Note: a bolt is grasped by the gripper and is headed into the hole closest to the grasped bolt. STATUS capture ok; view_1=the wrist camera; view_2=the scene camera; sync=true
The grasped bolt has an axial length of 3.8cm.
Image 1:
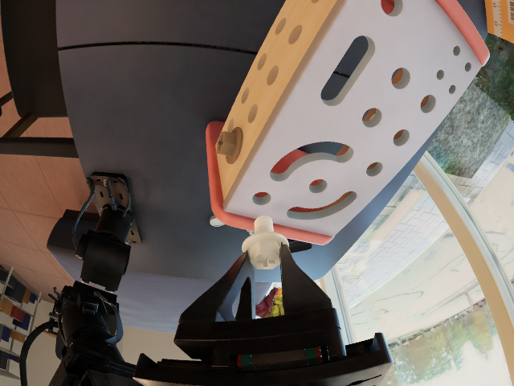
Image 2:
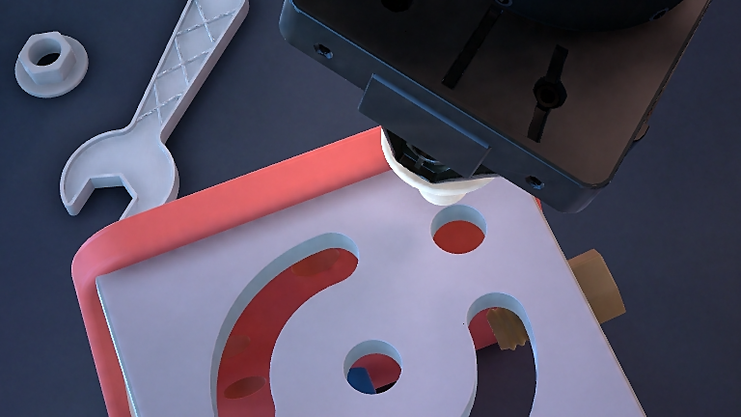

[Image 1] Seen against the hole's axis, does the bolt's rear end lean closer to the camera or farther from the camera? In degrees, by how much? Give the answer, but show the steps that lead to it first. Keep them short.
Leading end at (263, 220)
30 mm back along its center line: (266, 251)
If it were straight, that would be at (267, 253)
The difference has a component of 1.8 px closer to the camera
At about 0.71 px/mm, that's 1.8 / 0.71 = 2.5 mm
Its rear end leans asin(2.5 / 30) = 5° that way, so its leading end points farther from the camera
So: 5° closer
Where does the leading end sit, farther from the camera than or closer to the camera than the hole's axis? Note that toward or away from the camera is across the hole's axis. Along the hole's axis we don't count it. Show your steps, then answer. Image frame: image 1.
Image 1: leading end at (263, 220), hole at (261, 198)
Image 2: leading end at (442, 186), hole at (458, 228)
Let g be the gap along the axis, d the offset away from image 1's camera, and s the offset to the right in image 1
s ≈ -0.4 mm
In image 1 it looks 16.7 mm out along the axis: 0.73 g + 0.68 d = 16.7
In image 2 it looks -3.5 mm across the axis (right is positive): -0.76 d - 0.65 s = -3.5
Solving: g = 18.3 mm, d = 4.9 mm
So: farther
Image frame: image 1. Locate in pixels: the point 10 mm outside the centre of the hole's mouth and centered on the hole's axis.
(262, 208)
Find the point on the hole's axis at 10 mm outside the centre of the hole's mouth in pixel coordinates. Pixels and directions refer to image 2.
(457, 211)
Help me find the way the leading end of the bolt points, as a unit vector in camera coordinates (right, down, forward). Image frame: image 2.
[0.00, 0.46, 0.89]
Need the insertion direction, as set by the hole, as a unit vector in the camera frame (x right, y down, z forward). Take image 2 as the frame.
[0.09, 0.48, 0.87]
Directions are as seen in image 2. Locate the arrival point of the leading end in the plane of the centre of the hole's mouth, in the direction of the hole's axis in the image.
(445, 218)
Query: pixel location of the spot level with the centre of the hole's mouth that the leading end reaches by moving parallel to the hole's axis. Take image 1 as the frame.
(261, 202)
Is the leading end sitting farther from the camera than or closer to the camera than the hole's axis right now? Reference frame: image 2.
farther
